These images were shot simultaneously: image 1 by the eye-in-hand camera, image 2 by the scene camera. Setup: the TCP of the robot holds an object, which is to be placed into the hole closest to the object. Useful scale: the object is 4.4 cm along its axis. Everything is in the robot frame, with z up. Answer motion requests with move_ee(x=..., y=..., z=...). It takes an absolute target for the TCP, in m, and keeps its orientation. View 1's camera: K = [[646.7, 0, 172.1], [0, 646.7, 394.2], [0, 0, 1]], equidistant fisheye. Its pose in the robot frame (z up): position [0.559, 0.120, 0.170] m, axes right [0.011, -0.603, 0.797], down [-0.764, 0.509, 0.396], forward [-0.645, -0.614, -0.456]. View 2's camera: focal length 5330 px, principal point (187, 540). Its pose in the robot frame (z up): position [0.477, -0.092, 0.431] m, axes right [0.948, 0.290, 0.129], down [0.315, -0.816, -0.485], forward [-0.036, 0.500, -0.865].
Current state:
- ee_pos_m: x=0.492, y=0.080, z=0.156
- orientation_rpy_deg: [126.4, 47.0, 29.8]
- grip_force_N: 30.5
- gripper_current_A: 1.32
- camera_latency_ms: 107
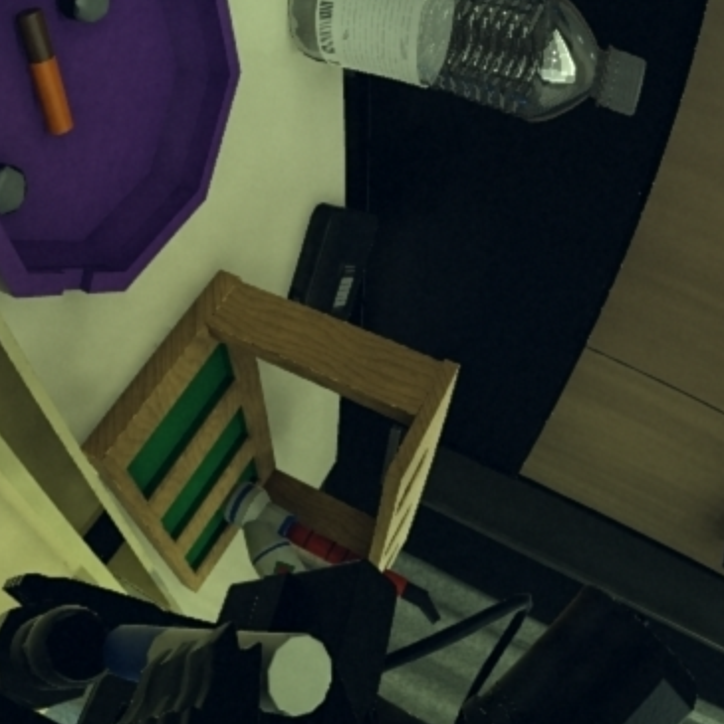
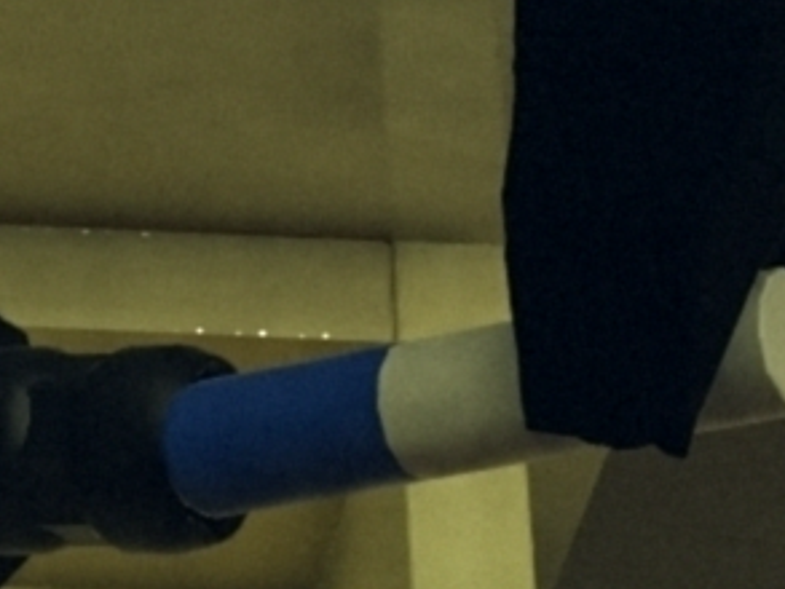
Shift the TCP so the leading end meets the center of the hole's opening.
move_ee(x=0.493, y=0.084, z=0.150)
